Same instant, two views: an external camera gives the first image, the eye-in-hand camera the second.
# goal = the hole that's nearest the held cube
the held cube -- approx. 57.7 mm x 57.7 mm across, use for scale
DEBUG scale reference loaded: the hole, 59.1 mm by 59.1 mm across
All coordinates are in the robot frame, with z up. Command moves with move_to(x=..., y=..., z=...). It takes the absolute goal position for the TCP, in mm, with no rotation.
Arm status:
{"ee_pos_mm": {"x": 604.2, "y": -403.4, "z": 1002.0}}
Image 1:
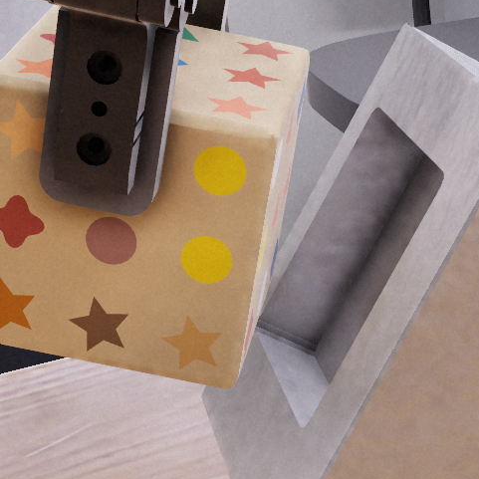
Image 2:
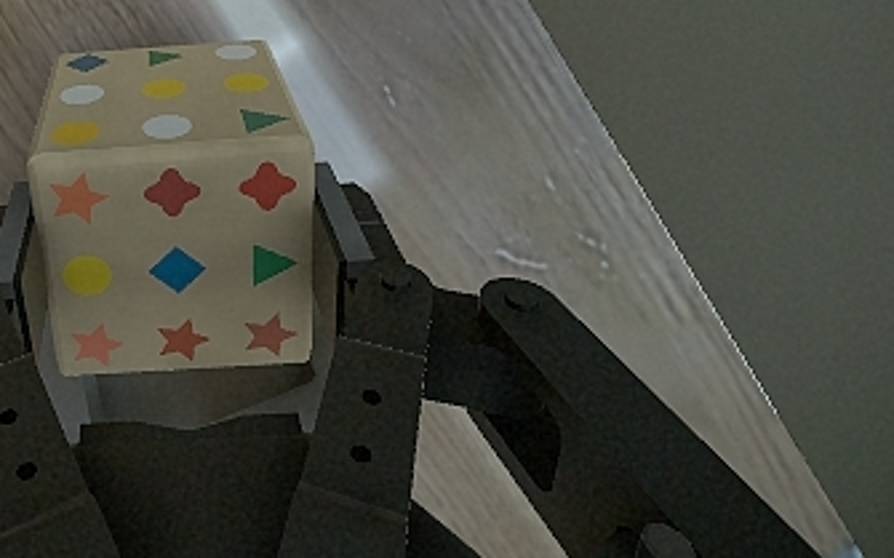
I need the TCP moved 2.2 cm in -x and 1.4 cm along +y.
move_to(x=582.2, y=-389.4, z=1002.0)
